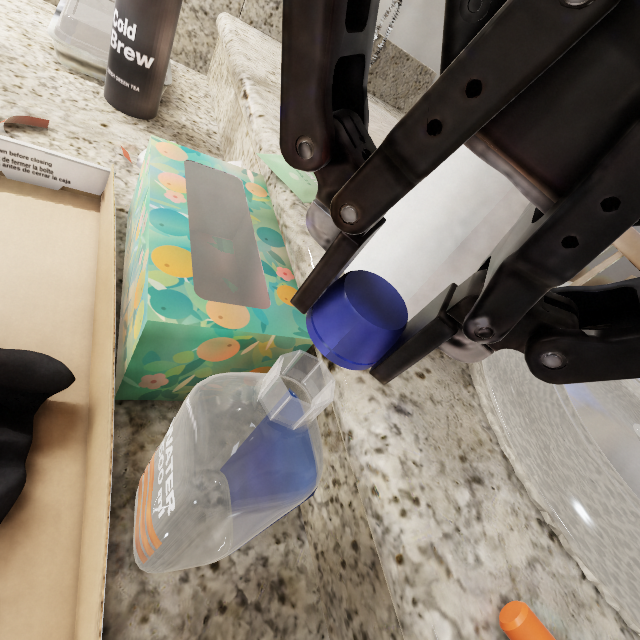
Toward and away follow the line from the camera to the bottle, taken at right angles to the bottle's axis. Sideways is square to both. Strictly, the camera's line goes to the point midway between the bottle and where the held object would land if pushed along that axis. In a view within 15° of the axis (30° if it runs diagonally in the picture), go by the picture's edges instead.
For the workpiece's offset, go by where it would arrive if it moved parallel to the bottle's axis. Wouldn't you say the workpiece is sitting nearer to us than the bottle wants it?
No

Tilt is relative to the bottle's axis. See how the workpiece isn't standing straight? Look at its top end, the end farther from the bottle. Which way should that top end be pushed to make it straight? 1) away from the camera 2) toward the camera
1

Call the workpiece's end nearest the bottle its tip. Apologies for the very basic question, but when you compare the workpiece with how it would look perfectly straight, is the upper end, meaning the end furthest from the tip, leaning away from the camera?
No

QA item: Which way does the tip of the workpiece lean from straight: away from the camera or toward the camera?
The tip leans 4° away from the camera.
